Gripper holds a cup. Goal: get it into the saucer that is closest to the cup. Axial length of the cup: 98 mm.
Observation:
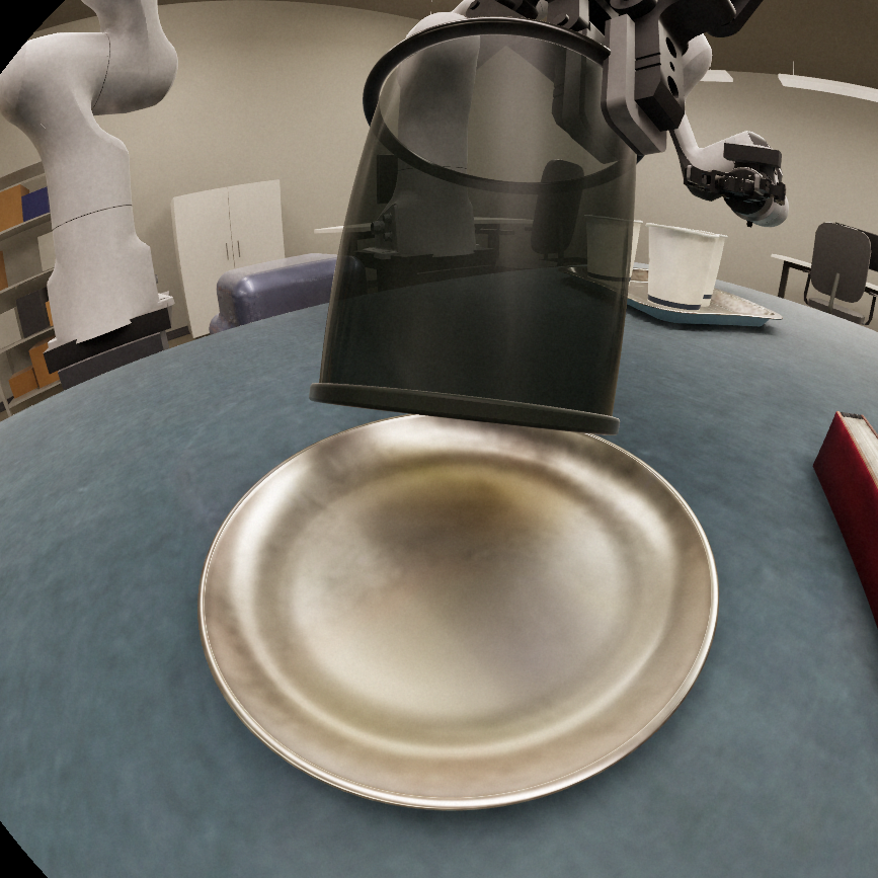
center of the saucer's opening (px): (451, 529)
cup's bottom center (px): (463, 416)
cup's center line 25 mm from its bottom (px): (474, 327)
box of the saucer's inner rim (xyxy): [205, 412, 705, 792]
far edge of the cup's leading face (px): (453, 412)
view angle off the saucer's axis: 47.6°
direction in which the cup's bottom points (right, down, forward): [-0.12, 0.99, 0.08]
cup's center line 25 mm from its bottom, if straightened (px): (462, 328)
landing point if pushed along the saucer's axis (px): (465, 481)
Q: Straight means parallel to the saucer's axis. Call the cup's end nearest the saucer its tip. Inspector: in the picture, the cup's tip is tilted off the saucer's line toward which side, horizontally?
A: Left
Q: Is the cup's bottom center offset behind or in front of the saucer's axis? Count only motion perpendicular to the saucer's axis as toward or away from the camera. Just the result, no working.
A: behind
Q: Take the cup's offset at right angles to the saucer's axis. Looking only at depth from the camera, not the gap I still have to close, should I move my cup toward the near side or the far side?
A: Toward the near side.
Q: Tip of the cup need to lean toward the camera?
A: No
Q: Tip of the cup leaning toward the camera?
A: Yes
